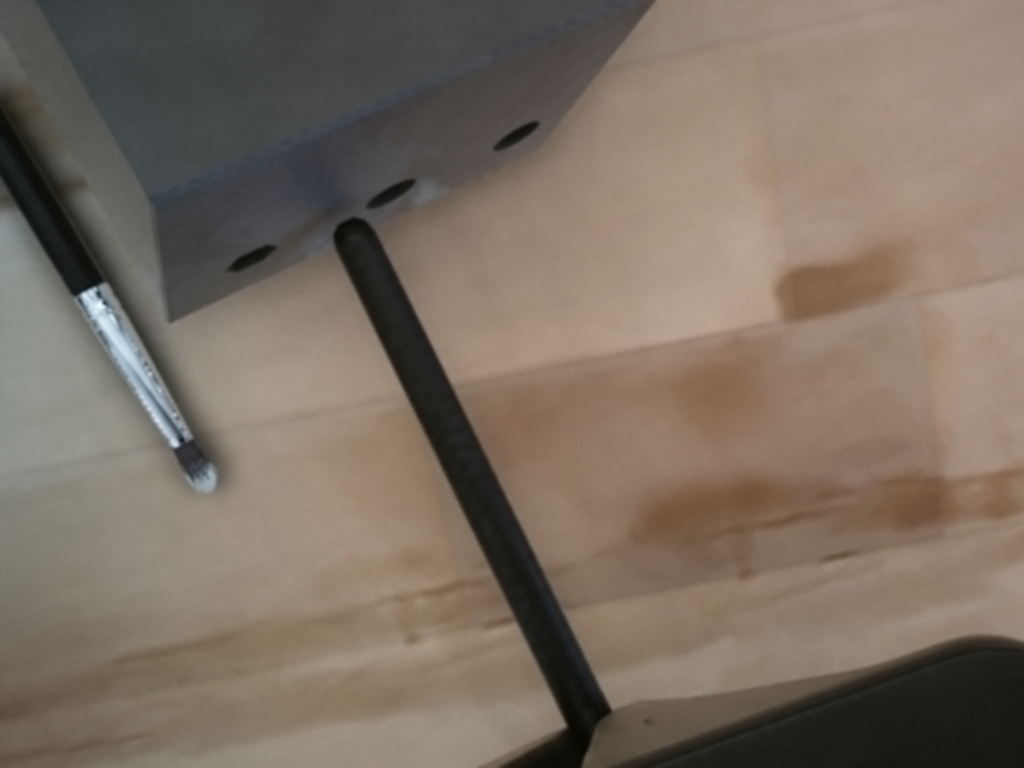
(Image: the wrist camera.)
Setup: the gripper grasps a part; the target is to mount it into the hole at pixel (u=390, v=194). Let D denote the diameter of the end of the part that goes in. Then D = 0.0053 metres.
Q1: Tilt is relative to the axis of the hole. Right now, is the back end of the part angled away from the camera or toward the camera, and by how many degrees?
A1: Away from the camera, 14.7 degrees

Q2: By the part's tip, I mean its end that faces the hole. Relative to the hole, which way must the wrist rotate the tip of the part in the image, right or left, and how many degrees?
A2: Left, 3.9 degrees

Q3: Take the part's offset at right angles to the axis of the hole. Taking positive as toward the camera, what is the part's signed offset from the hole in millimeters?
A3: +6 mm

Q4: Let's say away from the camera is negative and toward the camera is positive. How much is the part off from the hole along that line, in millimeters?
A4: +6 mm

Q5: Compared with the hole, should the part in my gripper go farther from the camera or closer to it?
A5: It should go farther from the camera.

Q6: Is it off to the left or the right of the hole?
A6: left
